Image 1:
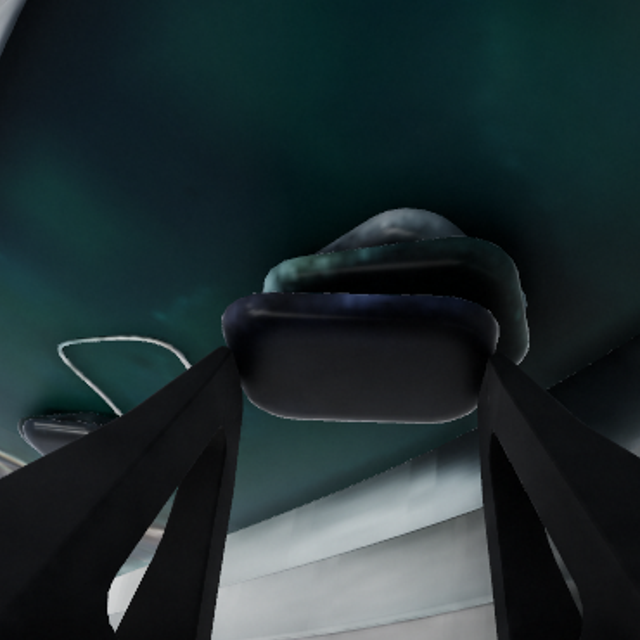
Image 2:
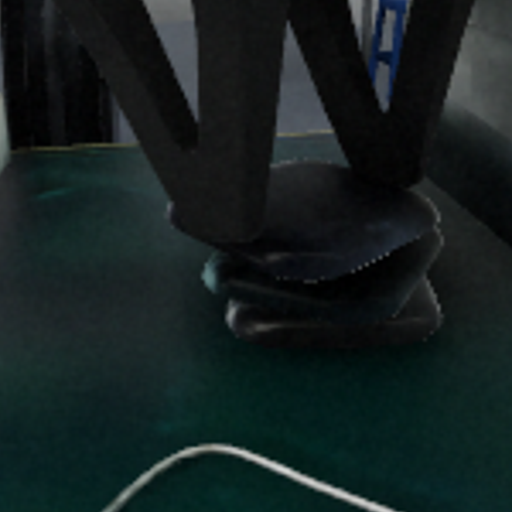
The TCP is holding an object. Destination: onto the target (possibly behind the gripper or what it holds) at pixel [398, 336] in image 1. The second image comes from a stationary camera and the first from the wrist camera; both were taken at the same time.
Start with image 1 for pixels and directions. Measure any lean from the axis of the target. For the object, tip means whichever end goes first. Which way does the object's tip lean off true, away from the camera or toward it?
Toward
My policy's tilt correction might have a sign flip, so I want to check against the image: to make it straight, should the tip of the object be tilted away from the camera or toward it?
The tip should be tilted away from the camera.
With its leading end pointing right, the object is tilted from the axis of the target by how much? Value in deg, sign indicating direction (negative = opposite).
-3
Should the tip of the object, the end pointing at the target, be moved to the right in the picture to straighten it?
Yes
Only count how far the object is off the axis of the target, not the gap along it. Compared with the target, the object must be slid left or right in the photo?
Right
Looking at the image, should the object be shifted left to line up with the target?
No
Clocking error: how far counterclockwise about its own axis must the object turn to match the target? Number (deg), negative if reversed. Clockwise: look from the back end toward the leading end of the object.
15
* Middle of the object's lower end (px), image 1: x=360, y=360
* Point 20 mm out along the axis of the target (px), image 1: x=389, y=432
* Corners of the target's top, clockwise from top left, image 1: x=254, y=286, x=501, y=255, x=525, y=379, x=320, y=396
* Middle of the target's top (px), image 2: x=329, y=238
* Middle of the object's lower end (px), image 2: x=307, y=216
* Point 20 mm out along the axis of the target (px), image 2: x=332, y=139
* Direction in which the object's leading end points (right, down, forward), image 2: [-0.11, 0.95, 0.30]
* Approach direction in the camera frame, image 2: [-0.04, 0.95, 0.31]
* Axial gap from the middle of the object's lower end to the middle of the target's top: 6.3 mm
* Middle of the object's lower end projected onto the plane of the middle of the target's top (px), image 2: x=306, y=247
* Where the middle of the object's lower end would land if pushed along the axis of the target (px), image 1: x=364, y=332
